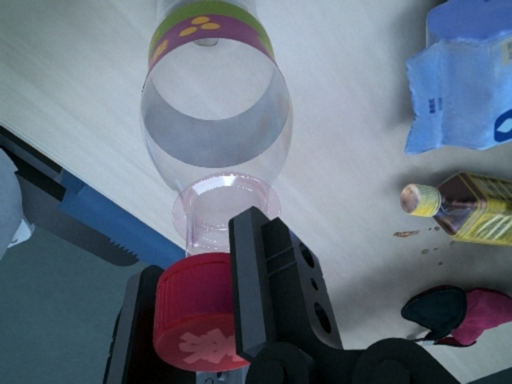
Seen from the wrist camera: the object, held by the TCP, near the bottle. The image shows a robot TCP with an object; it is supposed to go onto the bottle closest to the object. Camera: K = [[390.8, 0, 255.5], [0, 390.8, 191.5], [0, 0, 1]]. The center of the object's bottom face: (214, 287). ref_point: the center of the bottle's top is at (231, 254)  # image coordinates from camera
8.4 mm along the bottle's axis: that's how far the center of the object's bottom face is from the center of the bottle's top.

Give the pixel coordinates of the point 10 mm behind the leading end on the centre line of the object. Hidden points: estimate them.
(215, 322)

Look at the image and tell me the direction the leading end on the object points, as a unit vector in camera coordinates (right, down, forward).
[-0.10, -0.67, 0.74]

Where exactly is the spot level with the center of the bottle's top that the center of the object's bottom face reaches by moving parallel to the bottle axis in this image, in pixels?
(213, 262)

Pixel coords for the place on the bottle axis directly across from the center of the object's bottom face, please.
(233, 280)

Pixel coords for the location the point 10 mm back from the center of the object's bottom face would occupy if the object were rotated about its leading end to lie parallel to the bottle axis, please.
(216, 322)

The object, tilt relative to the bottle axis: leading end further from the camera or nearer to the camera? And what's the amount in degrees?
0 degrees

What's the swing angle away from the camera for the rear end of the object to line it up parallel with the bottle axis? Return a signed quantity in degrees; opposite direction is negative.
0

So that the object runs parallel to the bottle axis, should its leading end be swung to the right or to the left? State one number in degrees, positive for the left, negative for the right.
1

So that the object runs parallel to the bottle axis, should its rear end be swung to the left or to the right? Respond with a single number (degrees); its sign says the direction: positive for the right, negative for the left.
1

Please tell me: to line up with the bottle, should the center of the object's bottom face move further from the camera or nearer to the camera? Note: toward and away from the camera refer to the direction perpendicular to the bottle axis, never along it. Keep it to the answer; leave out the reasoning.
nearer

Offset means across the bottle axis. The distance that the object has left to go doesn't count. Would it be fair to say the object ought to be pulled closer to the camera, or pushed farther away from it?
pulled
